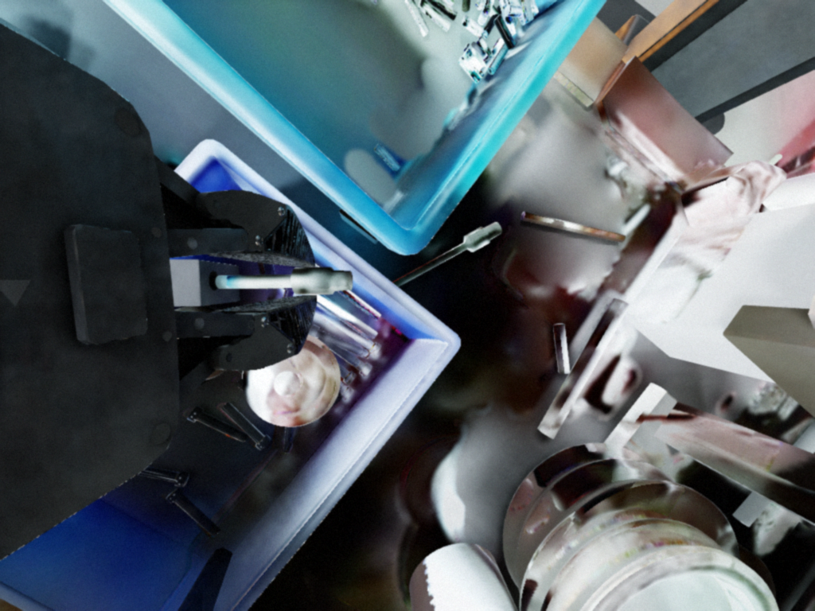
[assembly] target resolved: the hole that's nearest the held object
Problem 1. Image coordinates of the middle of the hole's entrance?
[214, 280]

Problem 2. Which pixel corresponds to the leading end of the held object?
[219, 282]

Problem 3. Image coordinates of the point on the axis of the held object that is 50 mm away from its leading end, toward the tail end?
[293, 281]

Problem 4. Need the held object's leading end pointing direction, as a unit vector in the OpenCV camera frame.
[-1.00, 0.01, 0.06]

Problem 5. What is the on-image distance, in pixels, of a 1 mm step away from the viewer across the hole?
0.8

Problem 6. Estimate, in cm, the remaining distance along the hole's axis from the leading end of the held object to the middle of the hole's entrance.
0.5 cm

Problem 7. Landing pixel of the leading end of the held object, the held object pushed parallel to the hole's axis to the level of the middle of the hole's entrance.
[212, 282]

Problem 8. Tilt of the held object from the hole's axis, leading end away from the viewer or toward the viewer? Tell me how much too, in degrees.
away, 11°

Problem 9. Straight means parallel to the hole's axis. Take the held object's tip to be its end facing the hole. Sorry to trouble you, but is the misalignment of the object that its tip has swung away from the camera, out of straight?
Yes

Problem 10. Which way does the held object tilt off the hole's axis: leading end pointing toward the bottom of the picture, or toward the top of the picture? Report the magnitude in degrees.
down, 1°

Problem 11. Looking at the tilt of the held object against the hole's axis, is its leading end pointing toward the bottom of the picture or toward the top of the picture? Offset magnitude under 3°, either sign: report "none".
none

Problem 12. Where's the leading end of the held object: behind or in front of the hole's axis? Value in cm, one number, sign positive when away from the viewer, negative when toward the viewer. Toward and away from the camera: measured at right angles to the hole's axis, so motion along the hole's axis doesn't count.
-0.2

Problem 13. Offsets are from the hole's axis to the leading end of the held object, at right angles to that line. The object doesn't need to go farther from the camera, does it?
Yes, it does.
